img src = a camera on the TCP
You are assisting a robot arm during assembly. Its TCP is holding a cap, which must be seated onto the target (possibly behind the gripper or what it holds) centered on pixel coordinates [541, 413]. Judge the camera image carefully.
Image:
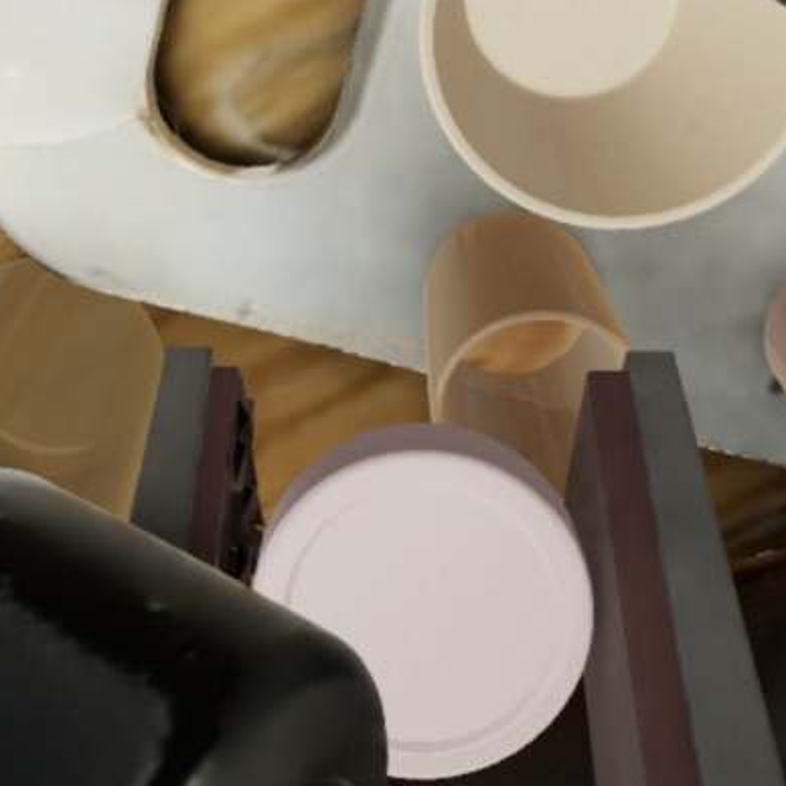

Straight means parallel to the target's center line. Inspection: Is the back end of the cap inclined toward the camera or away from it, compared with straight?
The back end is inclined 10° toward the camera.
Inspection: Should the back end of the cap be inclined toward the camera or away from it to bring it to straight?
The back end should be inclined 10° away from the camera.
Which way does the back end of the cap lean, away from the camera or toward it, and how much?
Toward the camera, 10 degrees.
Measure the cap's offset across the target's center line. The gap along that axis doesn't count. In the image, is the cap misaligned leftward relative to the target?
Yes
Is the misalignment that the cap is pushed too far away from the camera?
No
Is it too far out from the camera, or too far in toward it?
Too far in toward the camera, 5.2 mm.
